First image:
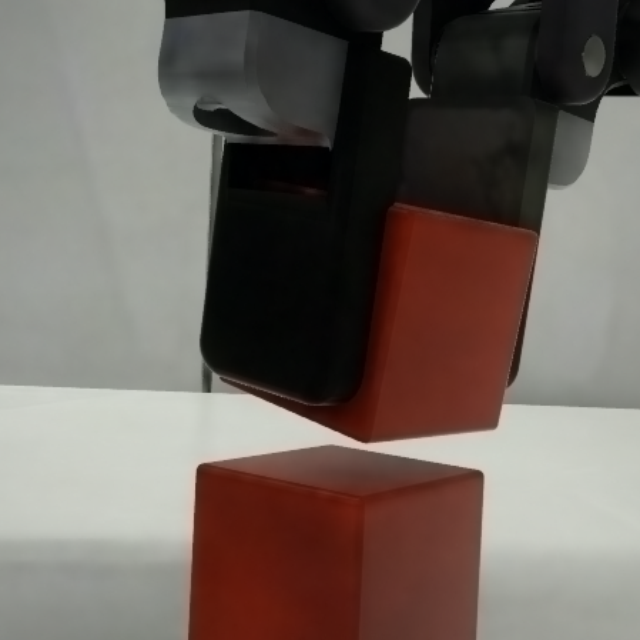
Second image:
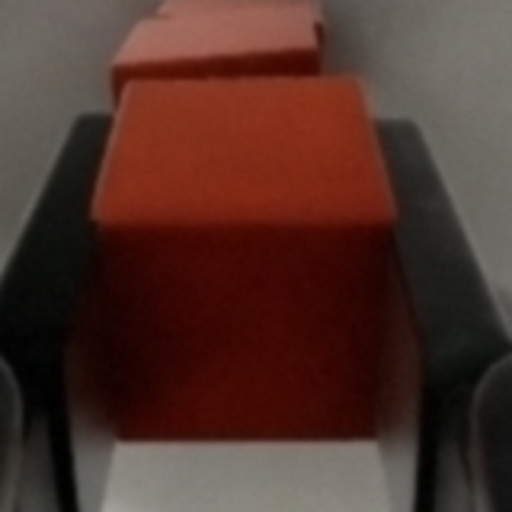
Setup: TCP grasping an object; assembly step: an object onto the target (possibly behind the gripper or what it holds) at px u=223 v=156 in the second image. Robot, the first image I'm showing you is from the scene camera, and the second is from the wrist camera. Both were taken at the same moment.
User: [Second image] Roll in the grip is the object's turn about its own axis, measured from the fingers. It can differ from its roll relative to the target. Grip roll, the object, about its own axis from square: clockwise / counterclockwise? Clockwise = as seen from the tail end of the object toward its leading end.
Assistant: counterclockwise

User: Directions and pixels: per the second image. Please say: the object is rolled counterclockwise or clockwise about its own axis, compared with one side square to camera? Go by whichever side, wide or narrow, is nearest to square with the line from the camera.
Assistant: counterclockwise

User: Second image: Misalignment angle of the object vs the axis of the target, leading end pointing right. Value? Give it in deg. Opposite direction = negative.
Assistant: -2

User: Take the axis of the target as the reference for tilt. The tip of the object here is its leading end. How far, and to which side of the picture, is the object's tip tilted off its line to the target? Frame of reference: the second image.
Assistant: 2° to the left

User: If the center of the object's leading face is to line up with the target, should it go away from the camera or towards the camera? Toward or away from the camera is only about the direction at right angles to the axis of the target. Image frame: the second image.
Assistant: away

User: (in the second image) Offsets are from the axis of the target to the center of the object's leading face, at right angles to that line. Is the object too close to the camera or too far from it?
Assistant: Too close

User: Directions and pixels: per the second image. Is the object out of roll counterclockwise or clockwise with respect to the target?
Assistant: clockwise

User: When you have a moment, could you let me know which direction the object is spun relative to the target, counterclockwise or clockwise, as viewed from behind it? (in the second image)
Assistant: Clockwise

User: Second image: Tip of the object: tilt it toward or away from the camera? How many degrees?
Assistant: Away, 10°
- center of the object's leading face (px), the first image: [359, 406]
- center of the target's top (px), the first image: [343, 466]
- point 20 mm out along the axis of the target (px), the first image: [351, 302]
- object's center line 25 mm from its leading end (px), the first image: [397, 208]
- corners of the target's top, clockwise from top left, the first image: [192, 462], [330, 442], [488, 469], [360, 498]
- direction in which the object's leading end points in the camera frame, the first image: [-0.19, 0.98, 0.11]
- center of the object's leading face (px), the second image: [245, 175]
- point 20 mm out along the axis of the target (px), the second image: [214, 233]
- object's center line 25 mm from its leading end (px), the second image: [245, 336]
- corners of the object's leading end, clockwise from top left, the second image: [124, 78], [361, 72], [355, 262], [143, 266]
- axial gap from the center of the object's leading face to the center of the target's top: 7.1 mm
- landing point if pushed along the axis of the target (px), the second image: [247, 152]
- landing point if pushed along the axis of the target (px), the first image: [356, 463]
